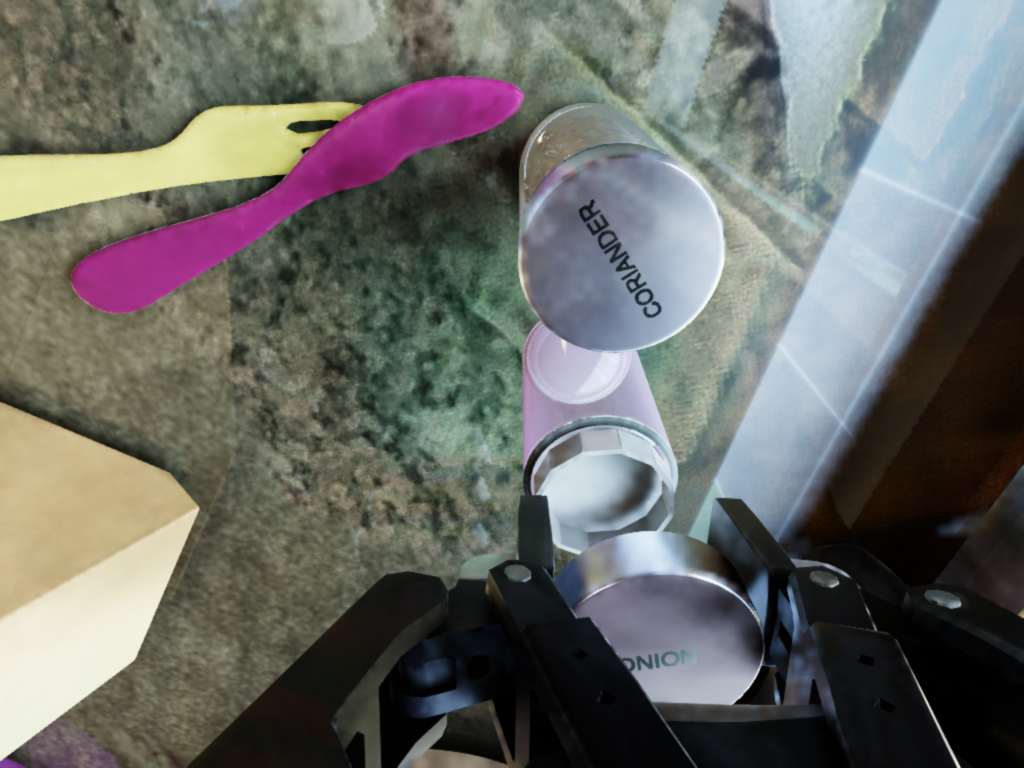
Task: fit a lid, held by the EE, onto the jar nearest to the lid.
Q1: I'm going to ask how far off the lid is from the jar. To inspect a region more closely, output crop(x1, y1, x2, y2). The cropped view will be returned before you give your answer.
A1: crop(490, 330, 900, 740)
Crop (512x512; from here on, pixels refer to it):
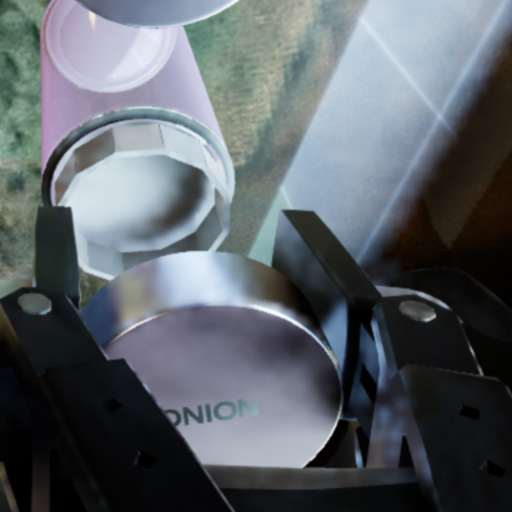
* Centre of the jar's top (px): (142, 220)
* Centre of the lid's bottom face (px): (192, 353)
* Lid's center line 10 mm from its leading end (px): (203, 398)
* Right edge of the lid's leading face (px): (318, 331)
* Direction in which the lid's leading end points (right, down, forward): [0.00, -0.41, 0.91]
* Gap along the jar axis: 36.2 mm
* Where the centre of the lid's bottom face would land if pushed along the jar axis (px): (163, 216)
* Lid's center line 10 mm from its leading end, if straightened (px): (202, 402)

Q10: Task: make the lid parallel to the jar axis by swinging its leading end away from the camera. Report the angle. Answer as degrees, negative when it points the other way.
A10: -5

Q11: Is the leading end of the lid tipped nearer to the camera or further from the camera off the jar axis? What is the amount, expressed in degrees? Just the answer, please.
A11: Further, 5°

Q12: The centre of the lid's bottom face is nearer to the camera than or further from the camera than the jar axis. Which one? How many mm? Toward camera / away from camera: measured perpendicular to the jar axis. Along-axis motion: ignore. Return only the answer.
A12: Nearer, 0.2 mm

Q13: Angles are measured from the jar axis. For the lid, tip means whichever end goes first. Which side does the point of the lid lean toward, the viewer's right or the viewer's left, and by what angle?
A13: The viewer's left, 2°

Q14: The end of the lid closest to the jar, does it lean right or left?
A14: It leans left.
